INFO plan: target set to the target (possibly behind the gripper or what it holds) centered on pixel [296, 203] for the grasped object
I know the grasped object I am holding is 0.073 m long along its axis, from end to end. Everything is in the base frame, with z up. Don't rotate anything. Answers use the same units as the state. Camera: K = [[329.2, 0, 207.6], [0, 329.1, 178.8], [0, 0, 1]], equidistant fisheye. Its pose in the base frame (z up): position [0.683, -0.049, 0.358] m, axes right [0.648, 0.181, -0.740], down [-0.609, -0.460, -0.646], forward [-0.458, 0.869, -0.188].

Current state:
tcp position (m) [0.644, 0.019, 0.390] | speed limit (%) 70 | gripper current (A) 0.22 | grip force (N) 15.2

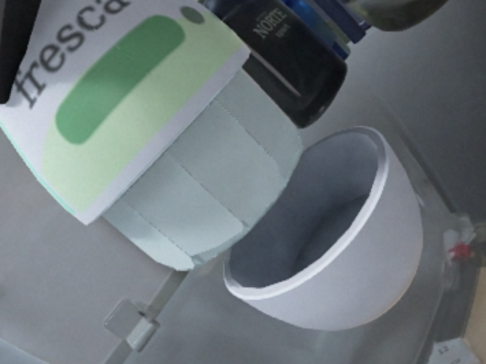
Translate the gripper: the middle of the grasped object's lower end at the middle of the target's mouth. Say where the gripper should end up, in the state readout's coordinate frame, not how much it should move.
[0.654, 0.020, 0.377]
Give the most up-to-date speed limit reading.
70%
